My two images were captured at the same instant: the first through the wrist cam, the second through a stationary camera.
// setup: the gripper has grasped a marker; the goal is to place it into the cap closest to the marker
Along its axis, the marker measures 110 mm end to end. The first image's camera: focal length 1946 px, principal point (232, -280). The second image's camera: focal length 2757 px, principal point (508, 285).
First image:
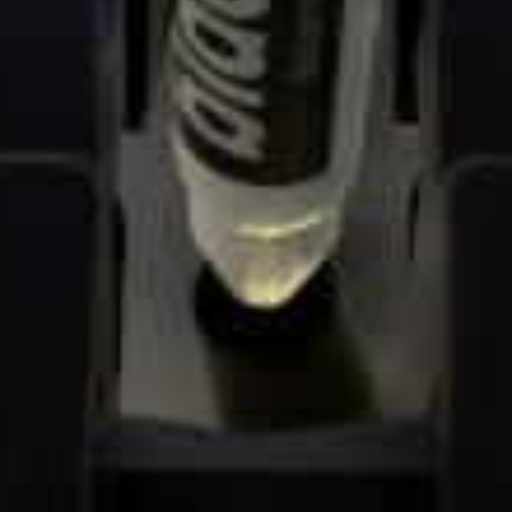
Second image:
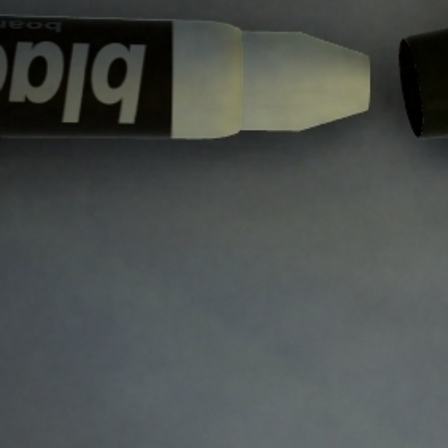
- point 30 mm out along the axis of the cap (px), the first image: (210, 114)
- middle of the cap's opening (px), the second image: (412, 88)

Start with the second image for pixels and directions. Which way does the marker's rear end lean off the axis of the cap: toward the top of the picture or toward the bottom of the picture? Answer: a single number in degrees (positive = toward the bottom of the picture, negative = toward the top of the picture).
-10
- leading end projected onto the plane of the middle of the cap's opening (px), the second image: (411, 76)
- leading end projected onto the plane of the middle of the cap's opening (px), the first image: (273, 304)
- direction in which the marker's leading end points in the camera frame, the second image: [0.99, 0.01, 0.14]

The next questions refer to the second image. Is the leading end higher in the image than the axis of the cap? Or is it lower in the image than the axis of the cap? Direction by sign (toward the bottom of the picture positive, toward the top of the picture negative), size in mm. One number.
-1.8

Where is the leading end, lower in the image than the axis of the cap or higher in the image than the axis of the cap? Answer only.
higher

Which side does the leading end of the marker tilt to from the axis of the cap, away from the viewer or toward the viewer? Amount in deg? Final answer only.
5° toward

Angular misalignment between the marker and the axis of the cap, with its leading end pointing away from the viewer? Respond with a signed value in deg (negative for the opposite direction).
-5
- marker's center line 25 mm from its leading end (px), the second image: (196, 79)
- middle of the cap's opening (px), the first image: (263, 291)
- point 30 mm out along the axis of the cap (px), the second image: (211, 119)
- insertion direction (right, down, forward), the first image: [0.18, 0.74, 0.65]
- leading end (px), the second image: (367, 82)
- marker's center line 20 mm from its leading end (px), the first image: (267, 156)
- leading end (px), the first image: (263, 269)

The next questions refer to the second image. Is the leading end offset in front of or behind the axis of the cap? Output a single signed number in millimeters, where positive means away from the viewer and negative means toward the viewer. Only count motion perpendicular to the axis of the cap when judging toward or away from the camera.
-0.6
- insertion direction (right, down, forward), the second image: [0.96, -0.17, 0.20]
